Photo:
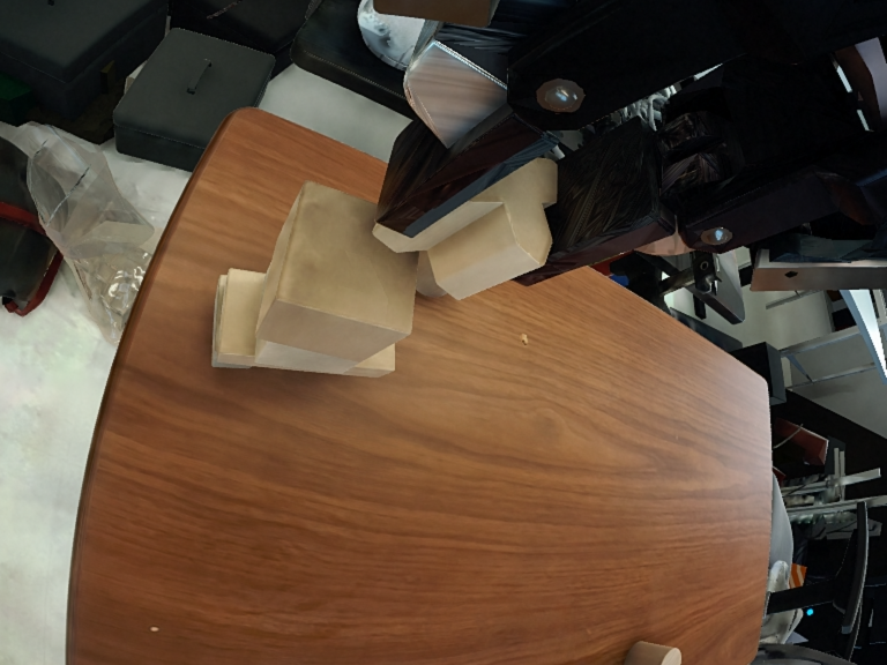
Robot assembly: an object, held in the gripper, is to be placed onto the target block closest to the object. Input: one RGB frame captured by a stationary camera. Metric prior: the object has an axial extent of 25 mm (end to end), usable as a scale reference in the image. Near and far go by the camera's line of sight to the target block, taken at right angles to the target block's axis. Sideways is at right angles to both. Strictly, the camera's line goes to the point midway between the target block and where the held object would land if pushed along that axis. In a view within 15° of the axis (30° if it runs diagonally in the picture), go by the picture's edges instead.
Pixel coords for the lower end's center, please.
[438, 227]

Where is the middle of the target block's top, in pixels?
[357, 253]

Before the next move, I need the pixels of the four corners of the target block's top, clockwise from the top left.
[305, 177], [424, 219], [413, 335], [274, 299]

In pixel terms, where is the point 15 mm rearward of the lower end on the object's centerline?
[481, 199]

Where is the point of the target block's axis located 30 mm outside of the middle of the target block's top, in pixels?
[427, 175]

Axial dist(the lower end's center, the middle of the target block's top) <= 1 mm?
no

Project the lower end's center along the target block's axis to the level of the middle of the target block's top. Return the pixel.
[422, 241]

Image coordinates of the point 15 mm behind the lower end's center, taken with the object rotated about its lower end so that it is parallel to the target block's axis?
[478, 193]

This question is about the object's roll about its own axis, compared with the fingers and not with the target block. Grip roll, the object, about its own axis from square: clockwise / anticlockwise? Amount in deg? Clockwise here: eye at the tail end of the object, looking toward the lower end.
17.8 deg clockwise

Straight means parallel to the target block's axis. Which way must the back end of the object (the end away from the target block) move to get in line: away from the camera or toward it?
Away from the camera

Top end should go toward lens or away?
away

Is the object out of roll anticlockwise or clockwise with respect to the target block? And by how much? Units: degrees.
19.8 deg clockwise

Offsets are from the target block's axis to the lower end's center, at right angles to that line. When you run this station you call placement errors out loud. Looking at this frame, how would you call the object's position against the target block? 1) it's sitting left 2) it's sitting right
2

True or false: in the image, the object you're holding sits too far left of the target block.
False

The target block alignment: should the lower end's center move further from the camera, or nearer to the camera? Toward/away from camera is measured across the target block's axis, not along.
nearer
